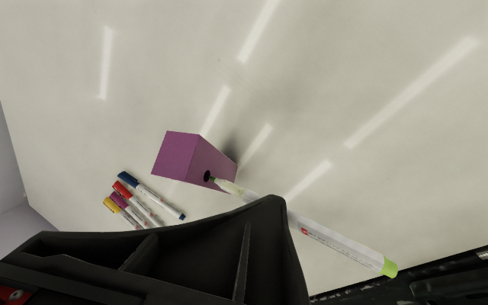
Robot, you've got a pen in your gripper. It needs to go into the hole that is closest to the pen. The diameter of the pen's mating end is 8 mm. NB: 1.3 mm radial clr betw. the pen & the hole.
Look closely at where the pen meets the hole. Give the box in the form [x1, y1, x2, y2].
[180, 140, 280, 240]
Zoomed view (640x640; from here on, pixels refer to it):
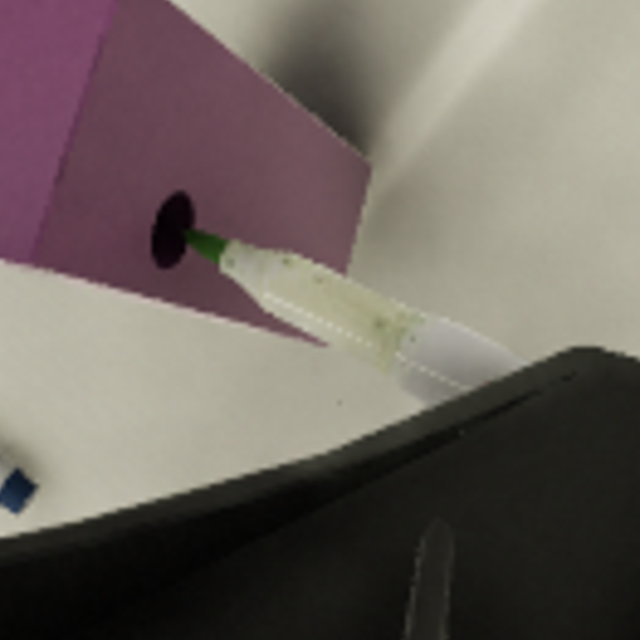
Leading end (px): (185, 233)
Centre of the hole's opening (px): (173, 230)
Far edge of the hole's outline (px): (192, 234)
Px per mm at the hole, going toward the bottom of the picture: 7.7
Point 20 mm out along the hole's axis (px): (309, 258)
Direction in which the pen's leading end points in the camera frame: [-0.87, -0.36, 0.35]
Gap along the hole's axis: 0.001 m
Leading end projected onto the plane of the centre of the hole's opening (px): (181, 232)
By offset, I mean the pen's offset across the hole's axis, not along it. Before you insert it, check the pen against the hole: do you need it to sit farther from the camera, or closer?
Closer
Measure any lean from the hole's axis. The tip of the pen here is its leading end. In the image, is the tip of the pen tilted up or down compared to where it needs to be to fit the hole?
up
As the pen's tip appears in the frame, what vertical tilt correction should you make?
Tip tilted down
